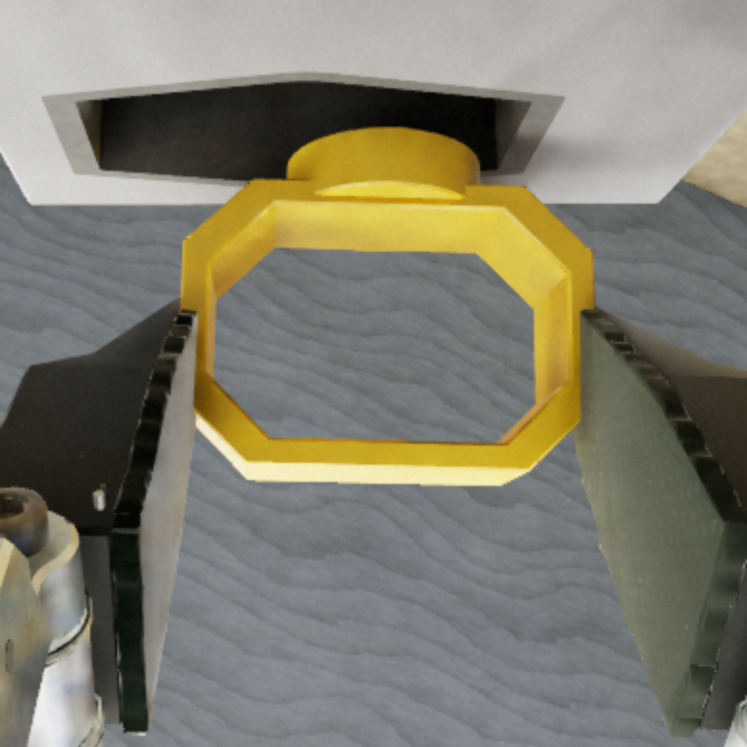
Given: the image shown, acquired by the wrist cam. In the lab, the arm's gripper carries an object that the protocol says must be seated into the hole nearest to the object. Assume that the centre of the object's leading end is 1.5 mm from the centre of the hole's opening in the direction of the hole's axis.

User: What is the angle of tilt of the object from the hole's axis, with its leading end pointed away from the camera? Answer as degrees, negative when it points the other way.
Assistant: -1
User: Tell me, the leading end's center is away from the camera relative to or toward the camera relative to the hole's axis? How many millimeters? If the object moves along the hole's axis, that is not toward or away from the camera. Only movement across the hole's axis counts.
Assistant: Away, 6 mm
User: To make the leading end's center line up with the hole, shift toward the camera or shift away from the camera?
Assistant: Toward
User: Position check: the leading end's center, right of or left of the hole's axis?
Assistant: Right
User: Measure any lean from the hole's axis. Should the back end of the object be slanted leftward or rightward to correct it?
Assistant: It should be slanted rightward.
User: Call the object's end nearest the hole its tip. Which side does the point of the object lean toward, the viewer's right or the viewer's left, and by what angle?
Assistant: The viewer's right, 2°
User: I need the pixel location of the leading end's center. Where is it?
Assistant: (382, 168)
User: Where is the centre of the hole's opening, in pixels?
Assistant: (302, 138)
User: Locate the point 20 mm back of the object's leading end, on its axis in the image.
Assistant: (381, 322)
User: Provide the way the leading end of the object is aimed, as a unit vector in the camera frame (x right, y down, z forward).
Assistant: [0.02, -0.99, 0.16]
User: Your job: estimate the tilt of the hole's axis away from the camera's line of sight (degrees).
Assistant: 64°
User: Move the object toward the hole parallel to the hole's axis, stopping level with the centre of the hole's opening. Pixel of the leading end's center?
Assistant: (382, 157)
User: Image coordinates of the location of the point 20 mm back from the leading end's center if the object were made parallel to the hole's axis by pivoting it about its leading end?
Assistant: (387, 321)
